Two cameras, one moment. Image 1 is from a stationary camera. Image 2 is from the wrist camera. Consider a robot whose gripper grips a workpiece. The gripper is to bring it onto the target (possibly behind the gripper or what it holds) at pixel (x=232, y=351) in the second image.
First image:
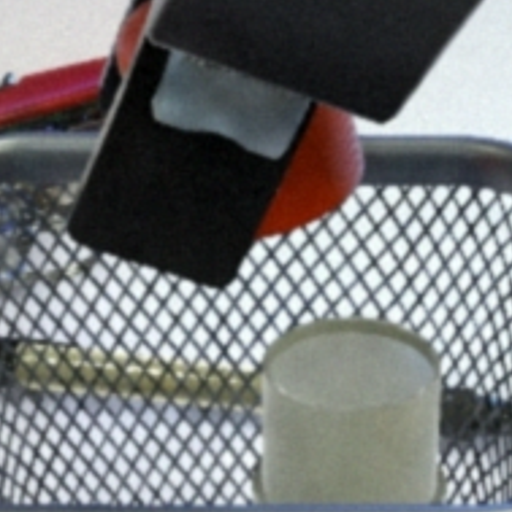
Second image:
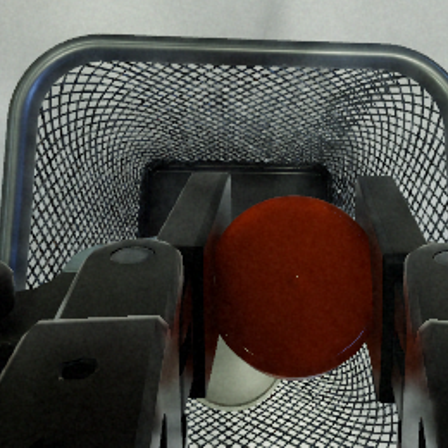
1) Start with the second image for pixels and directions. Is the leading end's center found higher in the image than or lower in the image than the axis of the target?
higher
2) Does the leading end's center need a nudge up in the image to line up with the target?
no
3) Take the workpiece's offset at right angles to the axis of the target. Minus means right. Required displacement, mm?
10.6 mm
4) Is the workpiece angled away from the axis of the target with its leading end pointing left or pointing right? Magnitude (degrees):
right, 5 degrees
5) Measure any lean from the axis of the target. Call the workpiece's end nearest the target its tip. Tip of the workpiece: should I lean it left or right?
Left.
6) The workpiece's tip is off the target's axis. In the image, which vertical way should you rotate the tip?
Up
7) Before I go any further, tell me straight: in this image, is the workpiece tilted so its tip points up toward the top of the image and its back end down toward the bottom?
No
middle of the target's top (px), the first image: (351, 361)
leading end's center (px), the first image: (261, 181)
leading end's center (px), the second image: (293, 300)
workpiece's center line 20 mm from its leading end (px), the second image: (294, 284)
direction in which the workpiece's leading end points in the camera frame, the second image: [0.02, 0.39, 0.92]
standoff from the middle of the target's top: 20.9 mm
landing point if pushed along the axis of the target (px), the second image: (283, 291)
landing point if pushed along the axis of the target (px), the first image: (264, 319)
